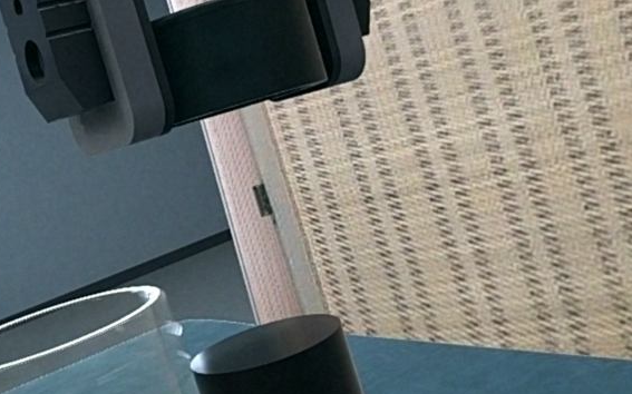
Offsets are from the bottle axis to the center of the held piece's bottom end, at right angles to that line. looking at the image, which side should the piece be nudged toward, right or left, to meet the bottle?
left
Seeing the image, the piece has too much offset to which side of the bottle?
The right
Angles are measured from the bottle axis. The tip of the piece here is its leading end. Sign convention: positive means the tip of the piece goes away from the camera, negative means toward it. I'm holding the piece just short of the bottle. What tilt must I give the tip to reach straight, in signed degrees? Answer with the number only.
2
